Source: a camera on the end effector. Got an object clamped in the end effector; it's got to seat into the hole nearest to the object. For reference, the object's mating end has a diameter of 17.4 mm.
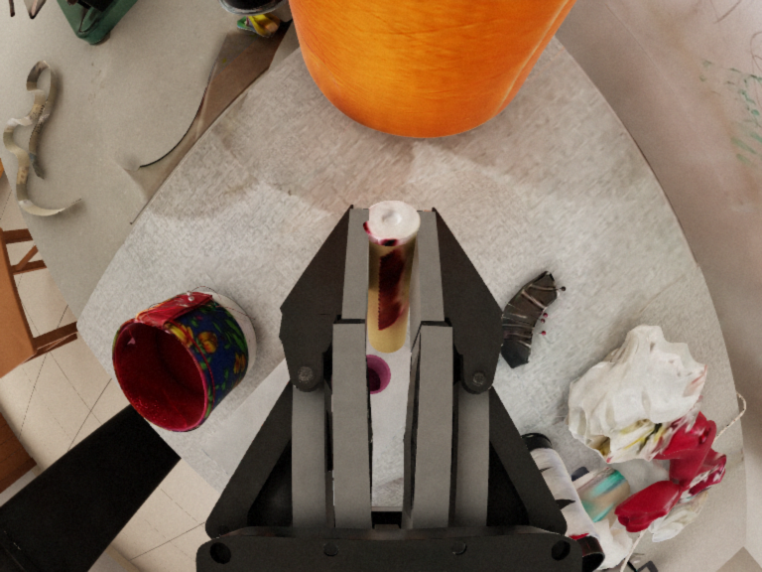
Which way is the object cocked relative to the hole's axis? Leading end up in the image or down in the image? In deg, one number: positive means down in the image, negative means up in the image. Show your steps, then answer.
Leading end at (387, 336)
50 mm back along its center line: (389, 264)
If it were straight, that would be at (423, 282)
The difference has a component of 16.3 px up in the image
At about 2.5 px/mm, that's 16.3 / 2.5 = 6.5 mm
Its rear end leans asin(6.5 / 50) = 7° that way, so its leading end points down in the image
=> 7
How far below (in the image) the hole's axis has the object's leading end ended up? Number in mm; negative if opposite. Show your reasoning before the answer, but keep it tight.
Leading end at (387, 336), hole at (370, 374)
Gap along the axis ≈ 35.3 mm
Pushed straight in, it lands at (371, 360)
Its miss has a component of 14.0 px up in the image
Scale that way ≈ 1.75 px/mm
Offset = 14.0 / 1.75 = 8.0 mm
=> -8.0
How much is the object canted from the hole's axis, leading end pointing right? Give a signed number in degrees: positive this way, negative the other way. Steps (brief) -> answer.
Leading end at (387, 336)
50 mm back along its center line: (389, 264)
If it were straight, that would be at (423, 282)
The difference has a component of 31.6 px left
At about 2.85 px/mm, that's 31.6 / 2.85 = 11.1 mm
Its rear end leans asin(11.1 / 50) = 13° that way, so its leading end points right
=> 13
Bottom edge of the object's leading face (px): (387, 353)
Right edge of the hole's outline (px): (388, 375)
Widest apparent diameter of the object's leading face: 38 px
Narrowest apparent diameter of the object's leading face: 33 px
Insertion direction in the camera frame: [-0.23, 0.49, 0.84]
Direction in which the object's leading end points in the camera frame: [0.00, 0.61, 0.79]
